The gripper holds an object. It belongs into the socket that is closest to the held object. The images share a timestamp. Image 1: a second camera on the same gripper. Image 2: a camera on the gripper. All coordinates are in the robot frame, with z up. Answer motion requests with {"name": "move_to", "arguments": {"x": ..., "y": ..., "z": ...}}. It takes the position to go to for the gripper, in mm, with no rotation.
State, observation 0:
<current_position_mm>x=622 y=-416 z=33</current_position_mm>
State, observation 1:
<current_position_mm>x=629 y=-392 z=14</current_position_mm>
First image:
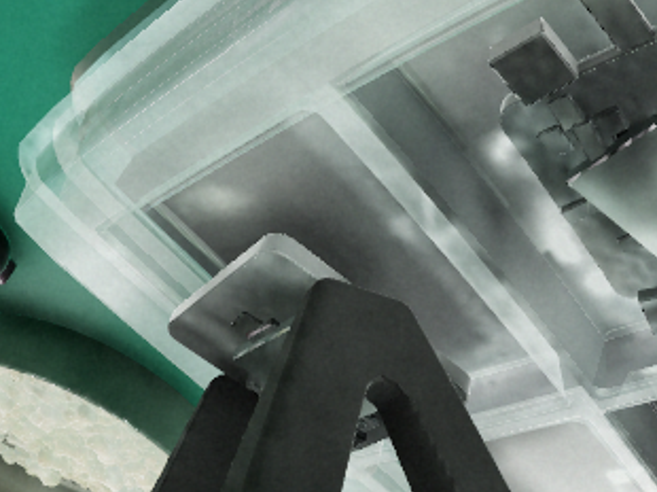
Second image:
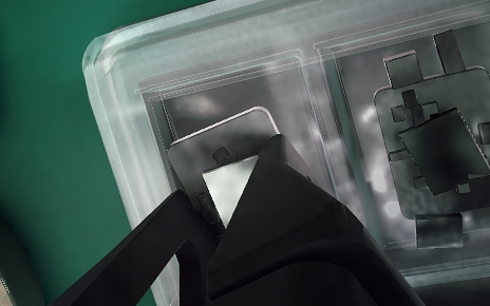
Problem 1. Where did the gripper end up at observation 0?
x=622 y=-416 z=33
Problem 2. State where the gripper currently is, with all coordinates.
x=629 y=-392 z=14
